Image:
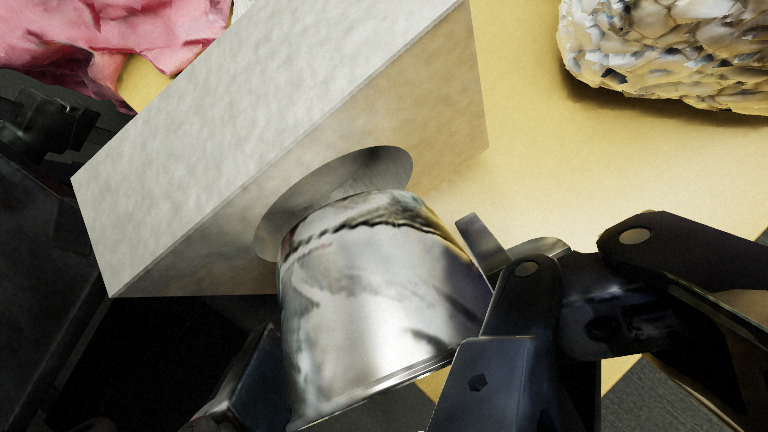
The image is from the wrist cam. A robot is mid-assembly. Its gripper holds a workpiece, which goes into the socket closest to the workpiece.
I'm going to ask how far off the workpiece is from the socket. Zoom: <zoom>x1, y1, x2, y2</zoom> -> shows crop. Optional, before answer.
<zoom>170, 72, 530, 432</zoom>
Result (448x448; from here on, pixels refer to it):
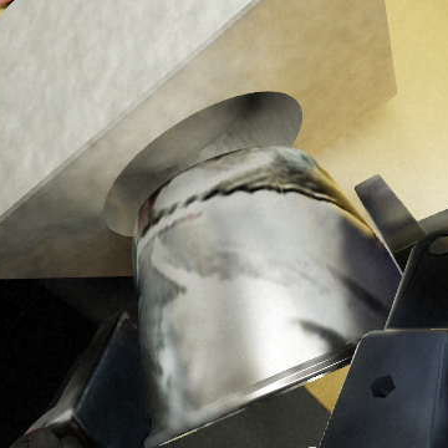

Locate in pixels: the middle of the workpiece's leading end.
(227, 197)

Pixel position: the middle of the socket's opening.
(211, 171)

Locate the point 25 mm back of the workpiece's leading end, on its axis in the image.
(256, 273)

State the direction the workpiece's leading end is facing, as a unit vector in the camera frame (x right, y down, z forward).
[-0.36, -0.83, 0.42]

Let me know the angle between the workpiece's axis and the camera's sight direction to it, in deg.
66

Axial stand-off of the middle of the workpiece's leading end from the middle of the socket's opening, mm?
10.4 mm

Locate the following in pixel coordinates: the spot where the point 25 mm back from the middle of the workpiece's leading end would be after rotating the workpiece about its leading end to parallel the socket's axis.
(271, 266)

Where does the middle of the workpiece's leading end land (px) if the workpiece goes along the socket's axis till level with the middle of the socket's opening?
(210, 171)

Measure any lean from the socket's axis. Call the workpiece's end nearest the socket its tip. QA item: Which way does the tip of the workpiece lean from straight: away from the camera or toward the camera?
The tip leans 4° away from the camera.

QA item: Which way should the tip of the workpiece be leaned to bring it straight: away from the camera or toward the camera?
The tip should be leaned 4° toward the camera.

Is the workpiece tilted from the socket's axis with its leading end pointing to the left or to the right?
Right

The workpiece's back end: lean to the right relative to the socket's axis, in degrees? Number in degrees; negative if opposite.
-11

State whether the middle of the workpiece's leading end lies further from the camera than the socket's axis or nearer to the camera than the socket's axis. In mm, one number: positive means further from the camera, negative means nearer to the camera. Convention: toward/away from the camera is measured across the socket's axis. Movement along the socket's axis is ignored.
-0.2
